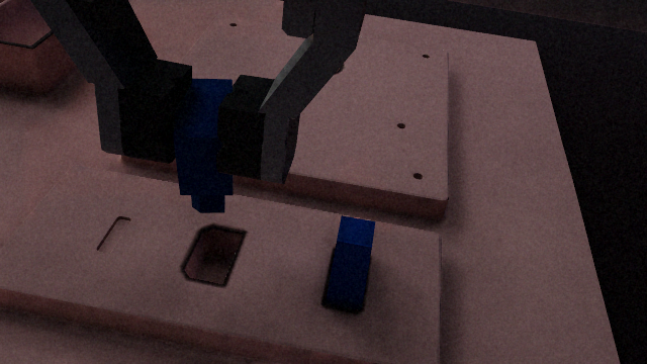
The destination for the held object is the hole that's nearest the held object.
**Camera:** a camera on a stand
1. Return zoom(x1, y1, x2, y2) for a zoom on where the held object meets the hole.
zoom(50, 0, 360, 310)
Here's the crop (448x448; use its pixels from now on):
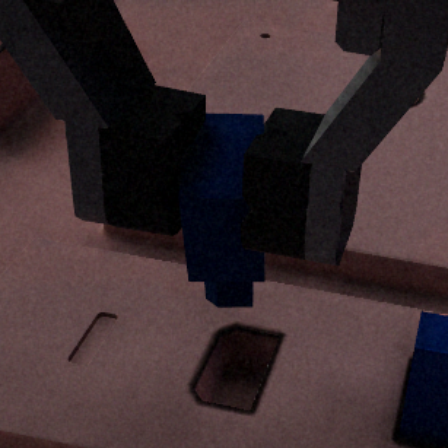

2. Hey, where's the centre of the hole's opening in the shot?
x=236, y=365

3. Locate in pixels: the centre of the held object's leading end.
x=230, y=271

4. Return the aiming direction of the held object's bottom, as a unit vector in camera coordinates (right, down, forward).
[-0.10, 0.71, 0.70]

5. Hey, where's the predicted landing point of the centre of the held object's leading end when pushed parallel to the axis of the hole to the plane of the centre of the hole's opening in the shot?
x=234, y=364

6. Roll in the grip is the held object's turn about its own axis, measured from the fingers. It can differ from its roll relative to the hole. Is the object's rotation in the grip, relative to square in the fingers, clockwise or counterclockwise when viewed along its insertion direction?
Counterclockwise

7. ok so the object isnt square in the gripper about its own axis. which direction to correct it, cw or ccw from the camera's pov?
cw

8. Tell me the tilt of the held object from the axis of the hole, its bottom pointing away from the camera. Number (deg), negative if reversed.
5

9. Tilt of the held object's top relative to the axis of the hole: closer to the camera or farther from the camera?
closer

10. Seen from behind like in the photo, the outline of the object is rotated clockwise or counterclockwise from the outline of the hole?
counterclockwise

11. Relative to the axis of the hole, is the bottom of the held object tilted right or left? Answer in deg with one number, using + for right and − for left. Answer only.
1
